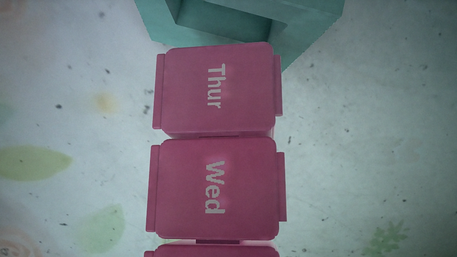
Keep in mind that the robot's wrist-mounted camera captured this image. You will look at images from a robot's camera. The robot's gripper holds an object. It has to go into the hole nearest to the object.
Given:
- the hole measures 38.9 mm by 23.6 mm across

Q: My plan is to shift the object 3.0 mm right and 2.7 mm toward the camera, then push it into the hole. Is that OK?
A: Not yet. That move goes the wrong way. Tilt the object's tail end 12° left and 12° away from the camera, pivoting on its leading end. Twist it 14° clockwise, as seen from its tail end. Shift the object 3.0 mm left and 2.7 mm toward the camera. Then push it straight in.
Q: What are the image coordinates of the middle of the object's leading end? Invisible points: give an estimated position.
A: (222, 61)
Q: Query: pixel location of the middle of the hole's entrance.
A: (222, 23)
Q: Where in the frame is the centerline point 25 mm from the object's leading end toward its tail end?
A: (222, 133)
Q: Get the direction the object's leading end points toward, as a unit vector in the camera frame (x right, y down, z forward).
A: [0.01, -0.97, 0.25]
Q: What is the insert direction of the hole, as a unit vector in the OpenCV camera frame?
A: [0.23, -0.97, 0.07]
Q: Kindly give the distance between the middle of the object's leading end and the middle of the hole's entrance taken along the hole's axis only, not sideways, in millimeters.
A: 11.6
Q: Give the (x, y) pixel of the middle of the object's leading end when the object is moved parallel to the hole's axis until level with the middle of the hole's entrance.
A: (230, 28)
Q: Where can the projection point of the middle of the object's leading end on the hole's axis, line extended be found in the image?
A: (214, 56)
